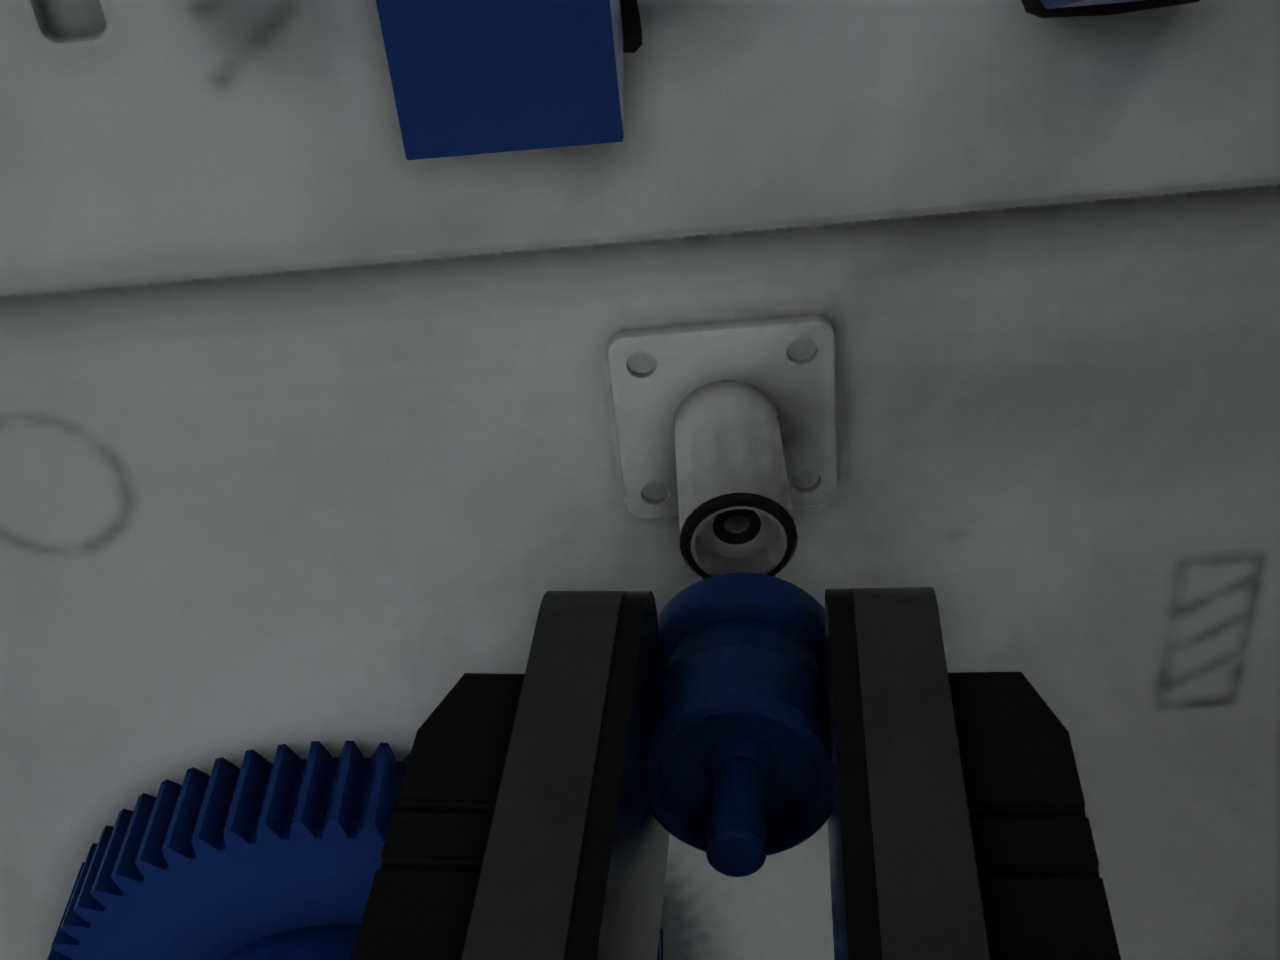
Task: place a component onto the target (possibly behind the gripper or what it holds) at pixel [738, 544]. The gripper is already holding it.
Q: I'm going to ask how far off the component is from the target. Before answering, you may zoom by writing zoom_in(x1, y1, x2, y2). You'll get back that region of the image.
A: zoom_in(400, 240, 1120, 960)
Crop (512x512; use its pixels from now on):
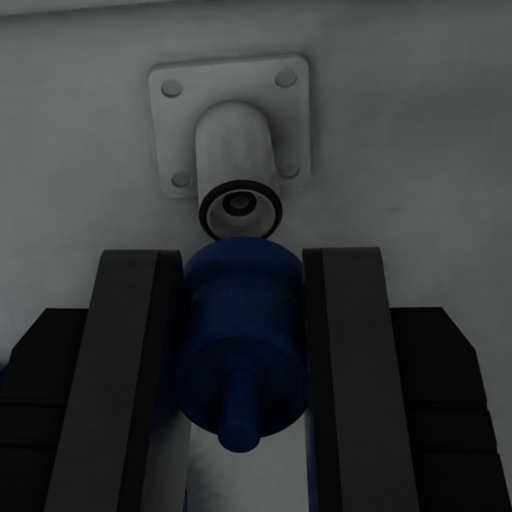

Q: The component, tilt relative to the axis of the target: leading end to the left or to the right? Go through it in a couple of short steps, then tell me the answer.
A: Leading end at (245, 293)
20 mm back along its center line: (239, 425)
If it were straight, that would be at (261, 455)
The difference has a component of 18.4 px to the left
At about 12.05 px/mm, that's 18.4 / 12.05 = 1.5 mm
Its rear end leans asin(1.5 / 20) = 4° that way, so its leading end points to the right
So: right

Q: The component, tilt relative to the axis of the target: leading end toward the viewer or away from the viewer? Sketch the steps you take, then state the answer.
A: Leading end at (245, 293)
20 mm back along its center line: (239, 425)
If it were straight, that would be at (261, 455)
The difference has a component of 28.3 px toward the viewer
At about 7.93 px/mm, that's 28.3 / 7.93 = 3.6 mm
Its rear end leans asin(3.6 / 20) = 10° that way, so its leading end points away from the viewer
So: away

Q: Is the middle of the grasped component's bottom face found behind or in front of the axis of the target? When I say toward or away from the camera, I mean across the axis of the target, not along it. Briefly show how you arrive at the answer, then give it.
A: Leading end at (245, 293), target at (240, 216)
Gap along the axis ≈ 5.1 mm
Pushed straight on, it lands at (241, 260)
Its miss has a component of 43.2 px away from the viewer
Scale that way ≈ 7.58 px/mm
Offset = 43.2 / 7.58 = 5.7 mm
So: behind
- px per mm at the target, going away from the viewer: 7.8
